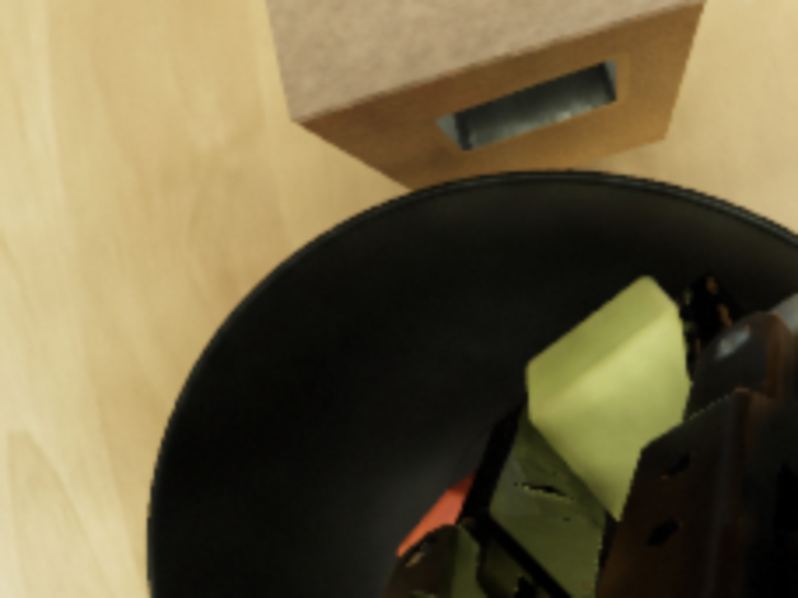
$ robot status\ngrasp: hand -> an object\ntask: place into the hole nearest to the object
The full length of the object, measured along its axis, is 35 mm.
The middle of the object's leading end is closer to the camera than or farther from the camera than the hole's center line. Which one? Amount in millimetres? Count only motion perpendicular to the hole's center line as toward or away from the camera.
Hard to tell from this view: probably between 8 mm closer and 3 mm farther. A closer look or another angle would help.

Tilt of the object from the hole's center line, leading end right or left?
left

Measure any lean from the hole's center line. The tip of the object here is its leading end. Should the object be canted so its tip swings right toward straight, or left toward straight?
Right

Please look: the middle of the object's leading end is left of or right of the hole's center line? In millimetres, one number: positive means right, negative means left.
-2

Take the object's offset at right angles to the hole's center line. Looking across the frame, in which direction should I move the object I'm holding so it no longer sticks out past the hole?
To the right.

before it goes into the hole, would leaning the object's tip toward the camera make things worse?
yes
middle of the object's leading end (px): (589, 339)
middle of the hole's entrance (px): (532, 110)
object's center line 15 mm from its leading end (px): (647, 405)
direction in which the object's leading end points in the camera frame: [-0.64, -0.77, -0.08]
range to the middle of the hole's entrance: 15.5 cm
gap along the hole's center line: 39 mm
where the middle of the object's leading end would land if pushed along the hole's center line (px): (523, 112)
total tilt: 27°
